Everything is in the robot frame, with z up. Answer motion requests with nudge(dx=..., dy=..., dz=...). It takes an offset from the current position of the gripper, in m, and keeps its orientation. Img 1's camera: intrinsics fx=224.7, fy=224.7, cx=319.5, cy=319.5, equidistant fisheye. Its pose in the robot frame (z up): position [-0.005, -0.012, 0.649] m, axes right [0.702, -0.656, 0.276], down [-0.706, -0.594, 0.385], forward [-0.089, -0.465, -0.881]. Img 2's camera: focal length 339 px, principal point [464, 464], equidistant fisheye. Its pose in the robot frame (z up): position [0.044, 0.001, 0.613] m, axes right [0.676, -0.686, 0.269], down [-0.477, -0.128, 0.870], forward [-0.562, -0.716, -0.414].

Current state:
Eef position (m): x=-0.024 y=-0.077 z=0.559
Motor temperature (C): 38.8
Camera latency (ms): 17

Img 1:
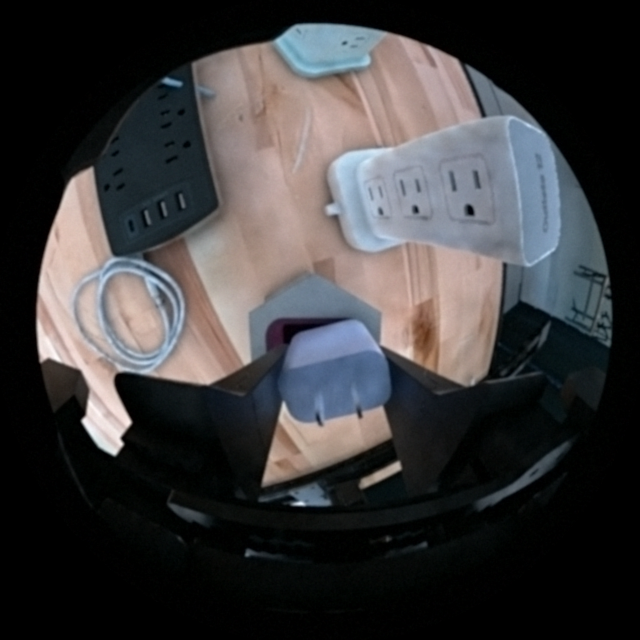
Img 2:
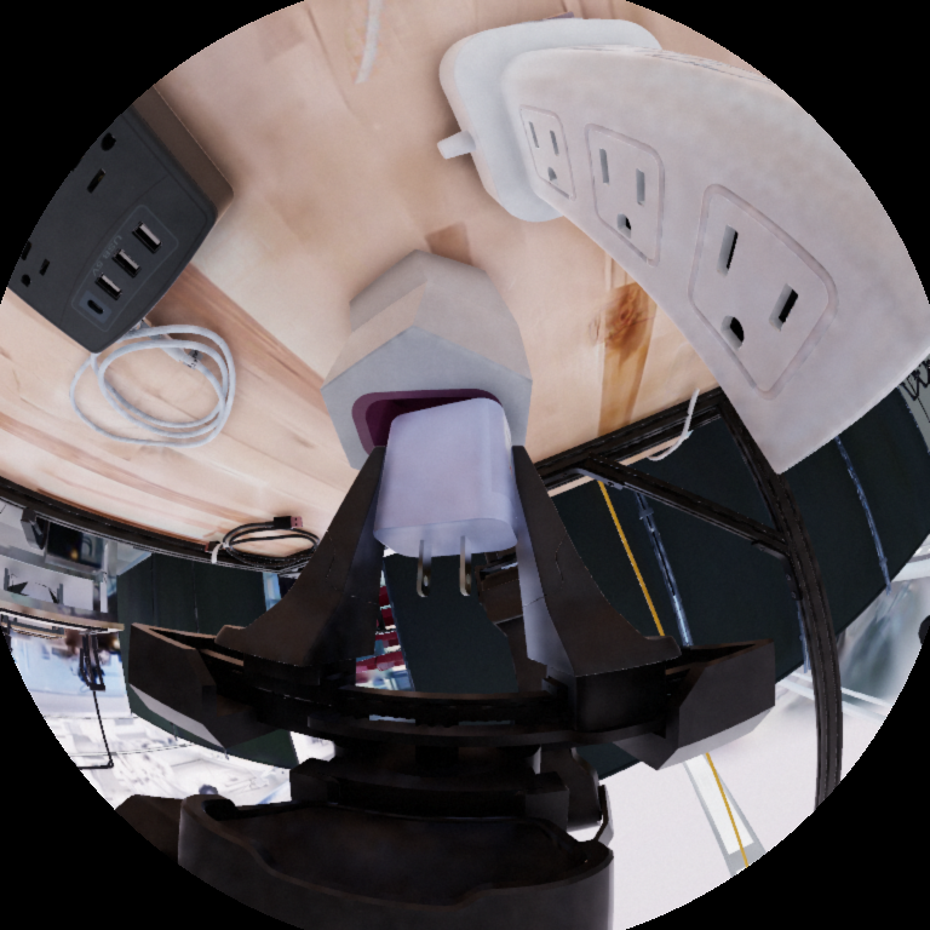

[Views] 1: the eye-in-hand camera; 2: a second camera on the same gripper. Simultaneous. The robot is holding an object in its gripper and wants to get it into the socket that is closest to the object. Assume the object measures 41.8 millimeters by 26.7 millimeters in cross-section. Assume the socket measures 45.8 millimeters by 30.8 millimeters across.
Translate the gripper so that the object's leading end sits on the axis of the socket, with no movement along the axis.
nudge(dx=-0.008, dy=0.005, dz=-0.002)

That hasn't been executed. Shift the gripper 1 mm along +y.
nudge(dx=0.000, dy=0.001, dz=0.000)

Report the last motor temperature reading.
38.8 C
